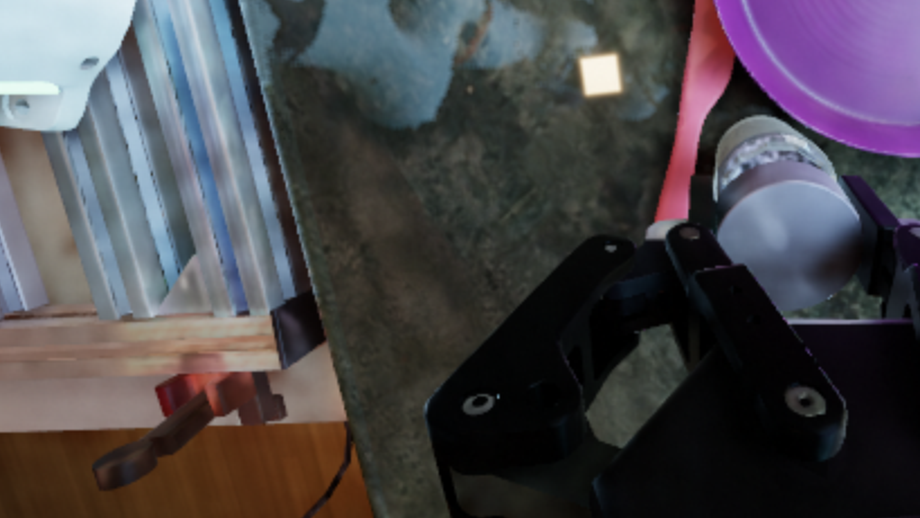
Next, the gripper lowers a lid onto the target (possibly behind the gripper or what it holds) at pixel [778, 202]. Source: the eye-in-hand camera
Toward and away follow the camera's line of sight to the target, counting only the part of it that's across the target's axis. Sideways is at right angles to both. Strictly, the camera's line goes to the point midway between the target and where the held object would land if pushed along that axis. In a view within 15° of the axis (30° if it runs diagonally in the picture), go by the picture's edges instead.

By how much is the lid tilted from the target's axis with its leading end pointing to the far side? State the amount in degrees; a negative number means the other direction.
-14
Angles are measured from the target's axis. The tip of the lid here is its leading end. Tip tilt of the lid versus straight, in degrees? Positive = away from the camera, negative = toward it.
-14°
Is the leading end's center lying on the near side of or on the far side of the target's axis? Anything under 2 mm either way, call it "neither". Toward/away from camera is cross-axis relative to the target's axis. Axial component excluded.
far side
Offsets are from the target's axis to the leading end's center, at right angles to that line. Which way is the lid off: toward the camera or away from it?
Away from the camera, 4.9 mm.
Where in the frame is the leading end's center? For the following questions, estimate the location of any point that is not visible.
[779, 224]
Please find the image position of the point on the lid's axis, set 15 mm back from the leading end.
[788, 250]
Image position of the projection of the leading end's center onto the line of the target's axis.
[780, 207]
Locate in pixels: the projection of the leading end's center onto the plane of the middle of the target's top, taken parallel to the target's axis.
[777, 219]
